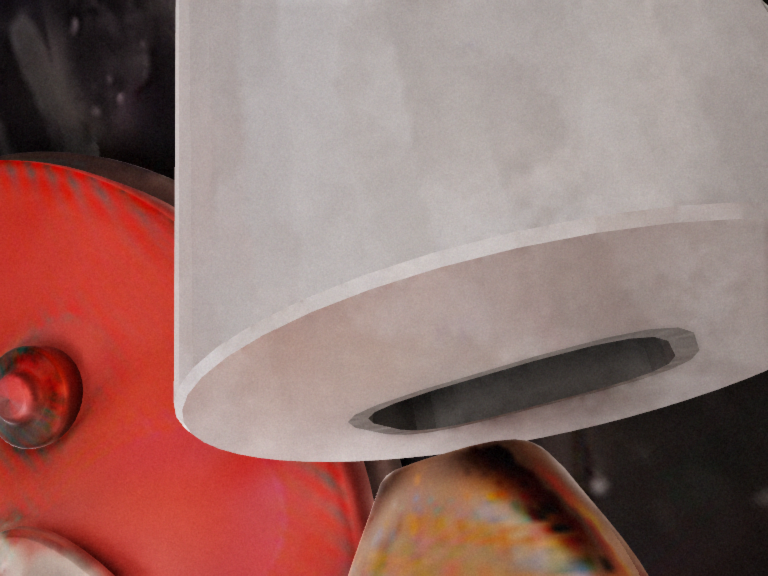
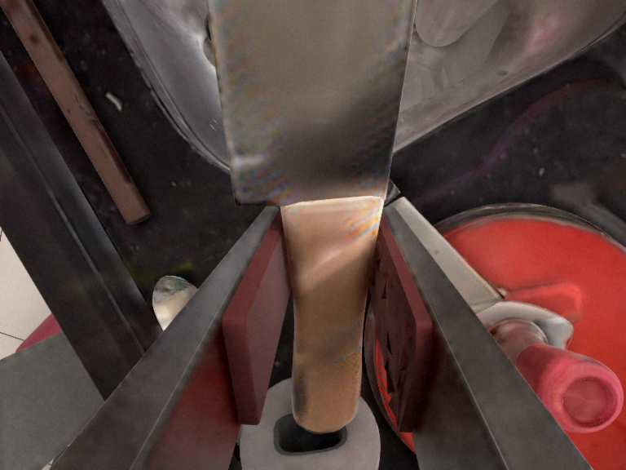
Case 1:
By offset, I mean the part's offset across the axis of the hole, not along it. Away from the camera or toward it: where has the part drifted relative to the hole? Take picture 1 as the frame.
Away from it

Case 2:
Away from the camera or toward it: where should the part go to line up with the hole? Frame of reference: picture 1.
Toward it

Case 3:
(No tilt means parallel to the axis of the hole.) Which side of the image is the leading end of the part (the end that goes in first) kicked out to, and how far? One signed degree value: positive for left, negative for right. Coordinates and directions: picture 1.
-2°

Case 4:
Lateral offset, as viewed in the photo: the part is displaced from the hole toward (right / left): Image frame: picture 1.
Left

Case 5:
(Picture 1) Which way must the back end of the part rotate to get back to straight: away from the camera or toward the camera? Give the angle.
Away from the camera, 14°
